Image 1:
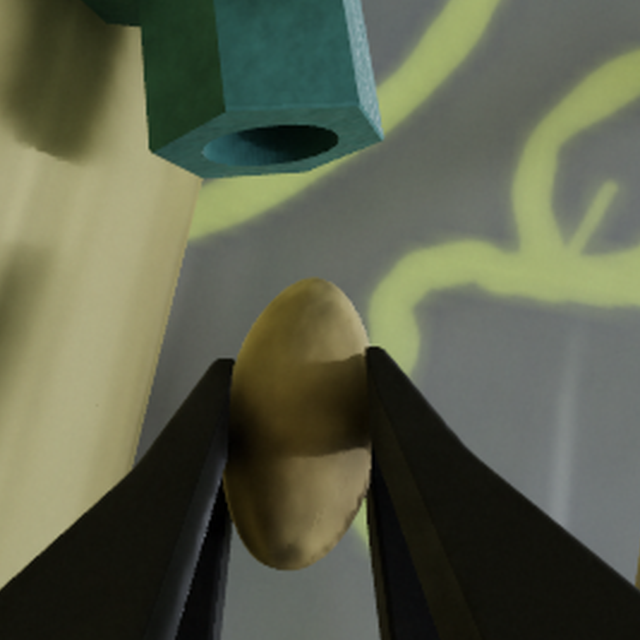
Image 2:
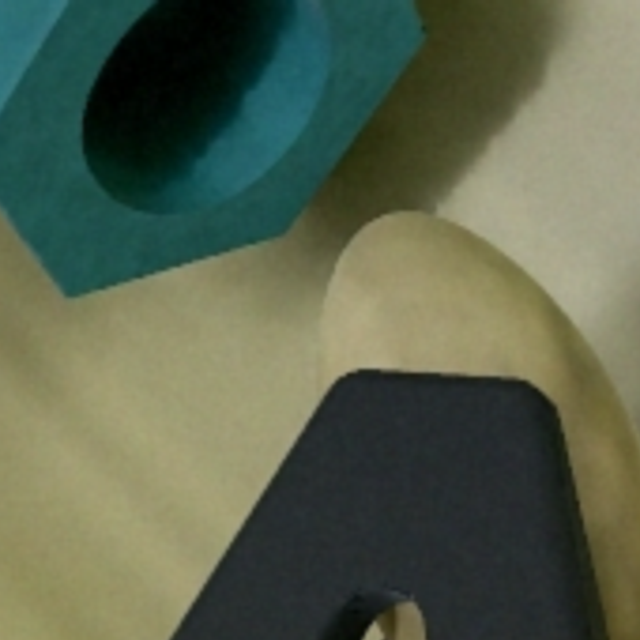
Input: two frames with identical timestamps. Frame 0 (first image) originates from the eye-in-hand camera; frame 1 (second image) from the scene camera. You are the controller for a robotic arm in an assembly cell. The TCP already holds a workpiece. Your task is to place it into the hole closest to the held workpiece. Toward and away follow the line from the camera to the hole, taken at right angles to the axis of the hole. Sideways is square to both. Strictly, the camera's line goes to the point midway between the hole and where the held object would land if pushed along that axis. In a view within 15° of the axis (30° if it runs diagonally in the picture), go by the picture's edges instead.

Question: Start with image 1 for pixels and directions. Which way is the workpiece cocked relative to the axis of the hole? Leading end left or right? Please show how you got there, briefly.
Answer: Leading end at (317,280)
30 mm back along its center line: (296,471)
If it were straight, that would be at (344,473)
The difference has a component of 46.3 px left
At about 6.69 px/mm, that's 46.3 / 6.69 = 6.9 mm
Its rear end leans asin(6.9 / 30) = 13° that way, so its leading end points right
So: Right

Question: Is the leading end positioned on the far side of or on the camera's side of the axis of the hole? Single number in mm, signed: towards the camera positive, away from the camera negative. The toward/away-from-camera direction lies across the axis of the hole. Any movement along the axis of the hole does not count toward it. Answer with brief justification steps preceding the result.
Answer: Image 1: leading end at (317,280), hole at (272,146)
Image 2: leading end at (383,219), hole at (207,96)
Let g be the gap along the axis, d the offset away from image 1's camera, and s the offset to the right in image 1
s ≈ 4.8 mm
In image 1 it looks 23.3 mm out along the axis: 0.95 g + 0.3 d - 0.01 s = 23.3
In image 2 it looks 4.2 mm across the axis (right is positive): 0.99 d - 0.14 s = 4.2
Solving: g = 23.0 mm, d = 4.9 mm
So: -4.9

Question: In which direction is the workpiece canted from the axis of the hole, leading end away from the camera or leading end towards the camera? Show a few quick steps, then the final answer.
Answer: If it were straight, the workpiece would be seen about 84° from end-on
It's seen about 64° from end-on
Its rear end leans 84 - 64 = 20° towards the camera, so its leading end points away from the camera
So: Away

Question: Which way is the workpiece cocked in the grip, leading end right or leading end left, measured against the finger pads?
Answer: Right
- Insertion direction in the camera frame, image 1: [-0.13, -0.95, 0.29]
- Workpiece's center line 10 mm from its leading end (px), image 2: (433,350)
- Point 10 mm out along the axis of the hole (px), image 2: (273,179)
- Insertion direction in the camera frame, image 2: [-0.50, -0.73, 0.48]
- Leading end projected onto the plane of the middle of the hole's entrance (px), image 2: (221,22)
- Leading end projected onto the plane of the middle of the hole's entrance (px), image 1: (300,151)

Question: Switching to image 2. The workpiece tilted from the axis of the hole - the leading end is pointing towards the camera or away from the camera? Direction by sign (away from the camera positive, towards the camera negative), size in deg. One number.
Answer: -17

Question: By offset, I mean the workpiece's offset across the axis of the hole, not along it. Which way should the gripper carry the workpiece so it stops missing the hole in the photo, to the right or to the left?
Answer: It should carry it to the left.

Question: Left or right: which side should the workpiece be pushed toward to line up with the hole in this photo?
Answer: left

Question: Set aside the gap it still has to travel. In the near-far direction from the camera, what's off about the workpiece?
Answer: It's too near the camera.

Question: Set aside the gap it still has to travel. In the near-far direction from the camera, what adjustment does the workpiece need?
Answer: Move it farther from the camera.
